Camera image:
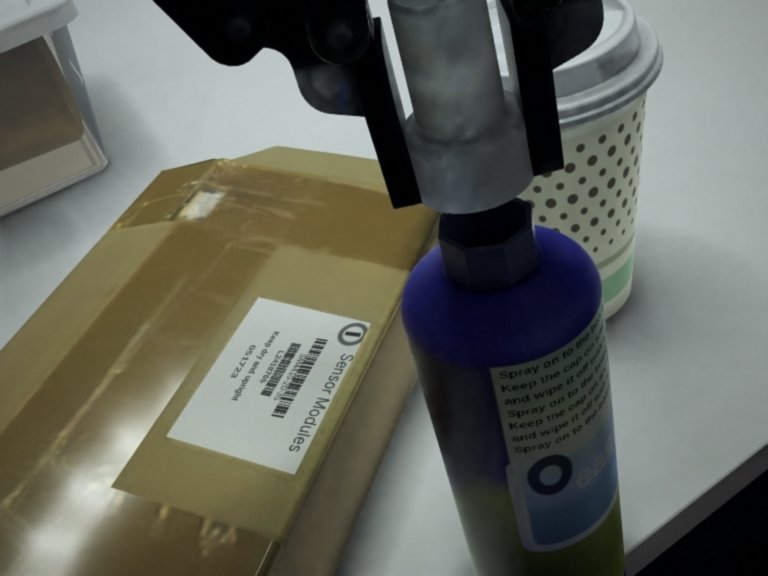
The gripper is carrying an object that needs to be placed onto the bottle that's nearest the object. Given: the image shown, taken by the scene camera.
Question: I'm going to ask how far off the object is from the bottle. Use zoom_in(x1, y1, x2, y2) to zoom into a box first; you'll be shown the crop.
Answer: zoom_in(290, 0, 700, 410)
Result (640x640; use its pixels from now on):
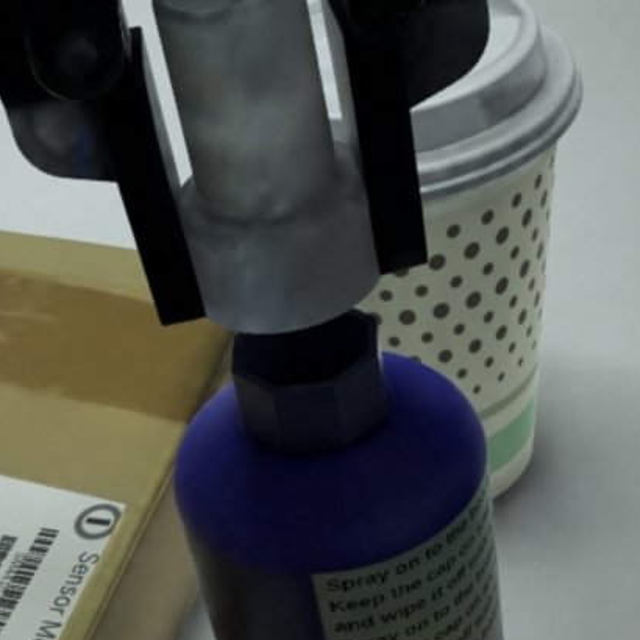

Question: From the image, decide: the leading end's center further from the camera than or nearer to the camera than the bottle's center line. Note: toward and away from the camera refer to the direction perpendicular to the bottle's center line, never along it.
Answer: Further

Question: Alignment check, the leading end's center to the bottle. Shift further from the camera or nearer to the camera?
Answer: Nearer

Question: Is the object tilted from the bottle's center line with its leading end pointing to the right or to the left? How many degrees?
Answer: Right, 1°

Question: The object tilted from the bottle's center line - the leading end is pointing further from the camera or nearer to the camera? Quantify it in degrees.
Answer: Further, 1°

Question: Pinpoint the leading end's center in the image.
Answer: (287, 274)

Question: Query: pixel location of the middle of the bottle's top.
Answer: (303, 344)

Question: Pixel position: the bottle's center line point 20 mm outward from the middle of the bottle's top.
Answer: (281, 232)

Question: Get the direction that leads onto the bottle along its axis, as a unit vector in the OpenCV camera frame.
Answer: [0.23, 0.74, 0.63]

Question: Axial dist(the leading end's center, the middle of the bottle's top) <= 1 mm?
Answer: No

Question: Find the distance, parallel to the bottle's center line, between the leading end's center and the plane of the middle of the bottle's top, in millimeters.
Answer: 11 mm

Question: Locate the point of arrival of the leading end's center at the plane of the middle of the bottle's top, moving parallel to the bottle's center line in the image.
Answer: (299, 334)

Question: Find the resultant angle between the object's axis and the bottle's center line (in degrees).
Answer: 1°
